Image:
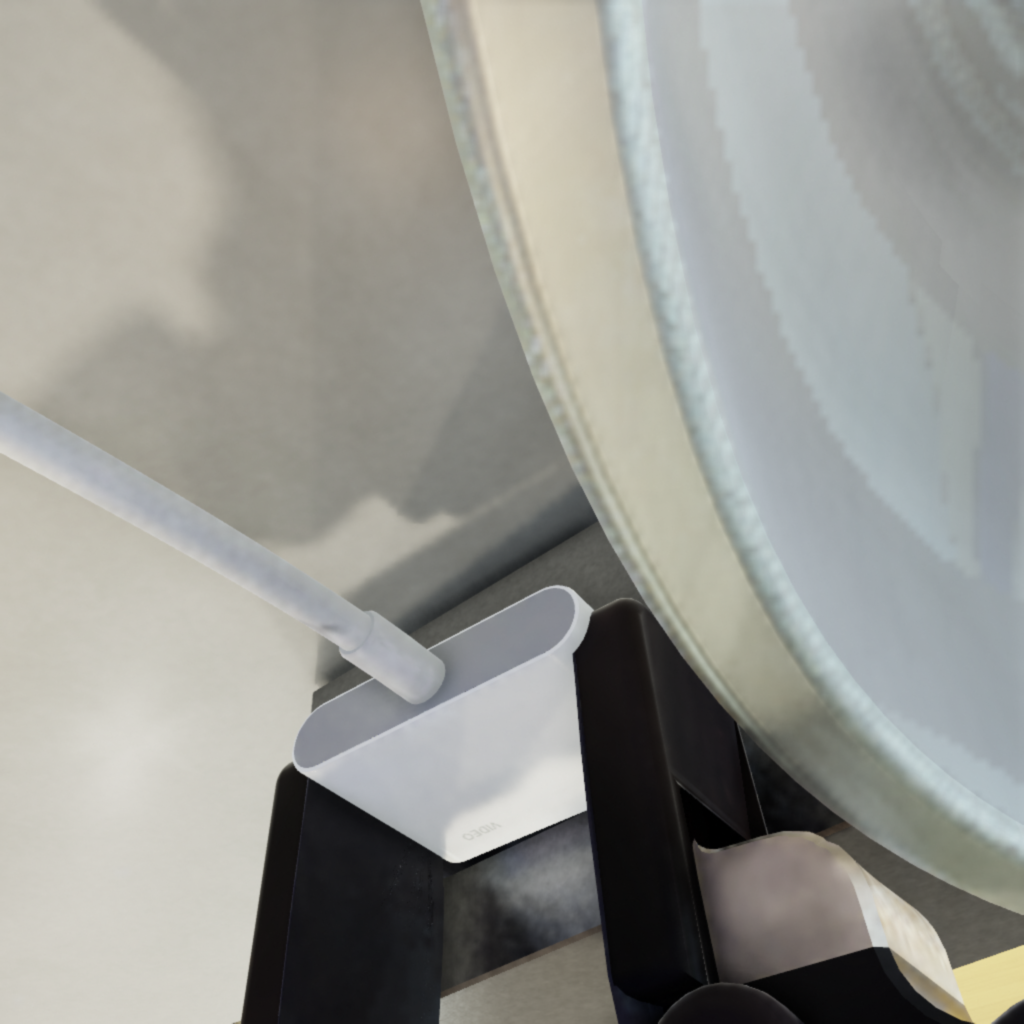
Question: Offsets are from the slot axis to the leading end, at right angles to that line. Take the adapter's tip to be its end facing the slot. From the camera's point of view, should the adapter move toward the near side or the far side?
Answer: Toward the far side.

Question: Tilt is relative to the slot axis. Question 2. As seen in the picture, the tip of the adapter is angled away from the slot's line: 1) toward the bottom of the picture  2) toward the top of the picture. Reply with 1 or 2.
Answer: 1

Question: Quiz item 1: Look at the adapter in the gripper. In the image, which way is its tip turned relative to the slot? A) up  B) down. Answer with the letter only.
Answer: B

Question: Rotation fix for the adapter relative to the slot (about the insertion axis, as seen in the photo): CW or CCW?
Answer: CCW
